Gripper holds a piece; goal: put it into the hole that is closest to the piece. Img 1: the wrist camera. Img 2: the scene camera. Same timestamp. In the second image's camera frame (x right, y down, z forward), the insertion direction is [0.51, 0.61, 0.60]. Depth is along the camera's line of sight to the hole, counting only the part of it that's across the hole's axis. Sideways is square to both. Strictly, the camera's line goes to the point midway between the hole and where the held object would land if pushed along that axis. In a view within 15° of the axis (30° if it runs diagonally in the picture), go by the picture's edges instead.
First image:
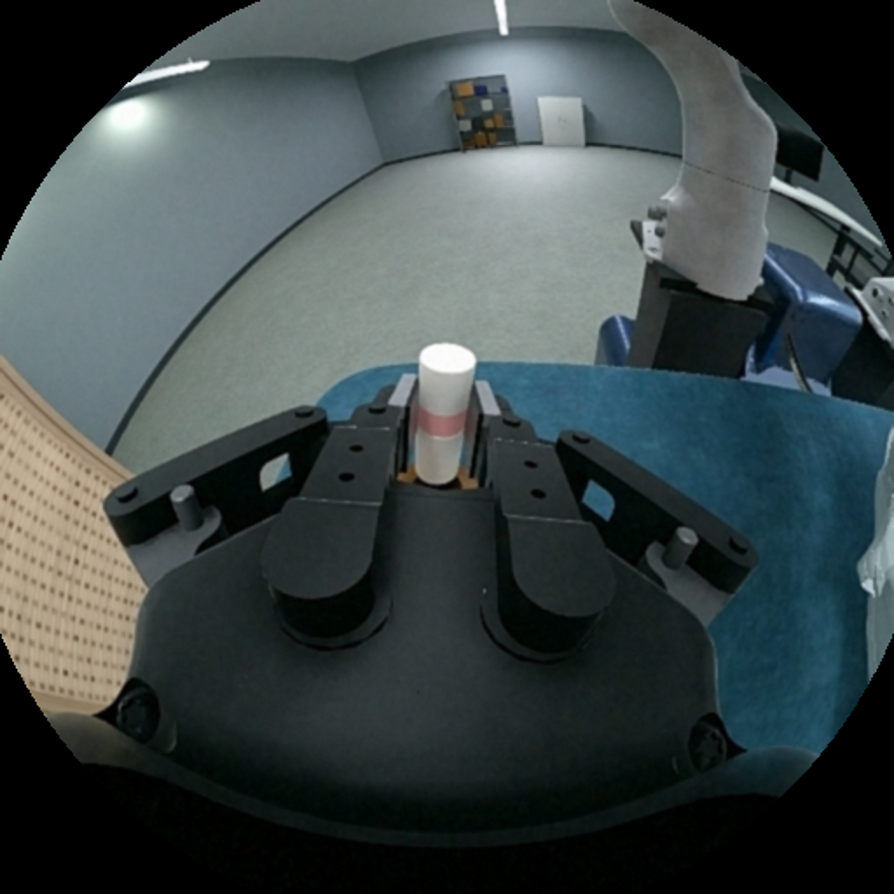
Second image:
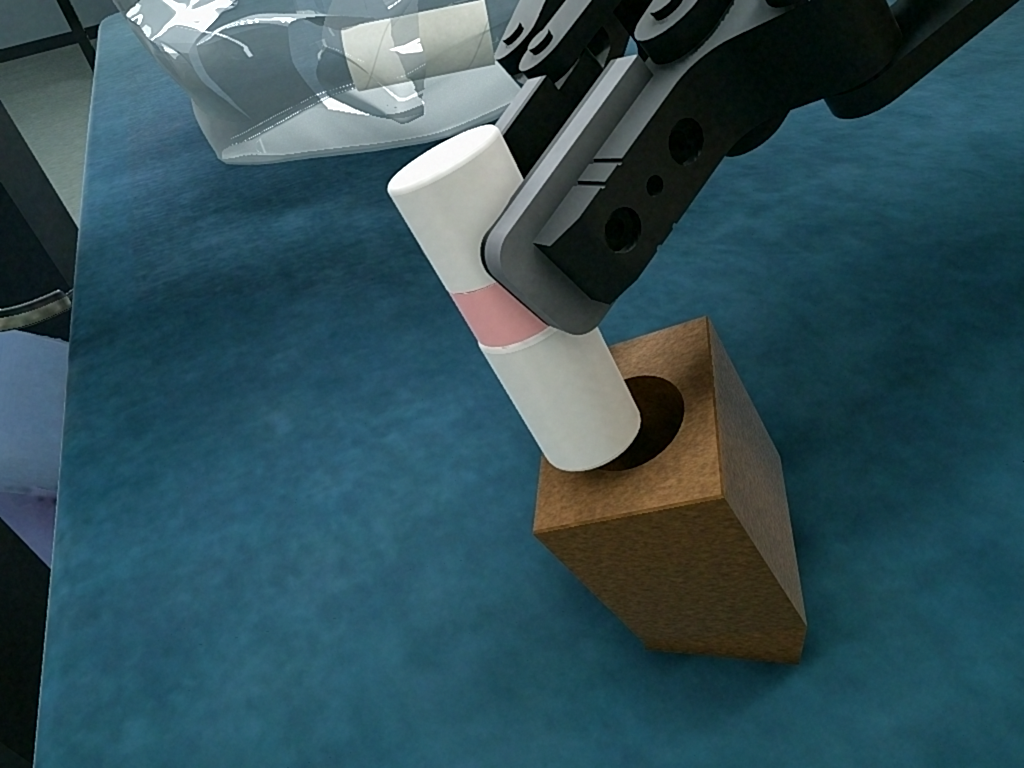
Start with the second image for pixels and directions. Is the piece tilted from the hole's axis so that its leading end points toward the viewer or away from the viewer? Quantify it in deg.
Toward, 9°
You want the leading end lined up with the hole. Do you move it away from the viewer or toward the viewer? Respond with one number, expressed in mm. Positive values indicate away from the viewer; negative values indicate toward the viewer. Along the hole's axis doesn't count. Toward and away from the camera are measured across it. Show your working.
The second image: leading end at [593, 436], hole at [628, 421]
The first image: leading end at [436, 468], hole at [436, 487]
Let g be the gap along the axis, d the offset away from the second image's camera, and s the offset to the right in the second image
s ≈ -7.3 mm
In the second image it looks 1.3 mm out along the axis: 0.7 g + 0.71 d + 0.03 s = 1.3
In the first image it looks 8.7 mm out along the axis: 0.72 g - 0.26 d - 0.64 s = 8.7
Solving: g = 4.7 mm, d = -2.5 mm
Final answer: 2.5
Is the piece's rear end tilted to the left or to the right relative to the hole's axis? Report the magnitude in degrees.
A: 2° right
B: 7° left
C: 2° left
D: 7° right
D
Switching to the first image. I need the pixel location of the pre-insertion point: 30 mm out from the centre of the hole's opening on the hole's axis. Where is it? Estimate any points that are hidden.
[433, 432]
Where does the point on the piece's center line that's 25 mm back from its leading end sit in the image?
[440, 429]
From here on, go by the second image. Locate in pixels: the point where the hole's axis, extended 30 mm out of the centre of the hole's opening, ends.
[557, 321]
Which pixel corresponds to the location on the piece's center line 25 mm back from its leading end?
[538, 335]
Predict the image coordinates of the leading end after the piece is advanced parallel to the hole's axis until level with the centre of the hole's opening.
[604, 450]
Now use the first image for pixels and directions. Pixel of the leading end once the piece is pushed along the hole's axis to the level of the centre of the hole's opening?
[436, 475]
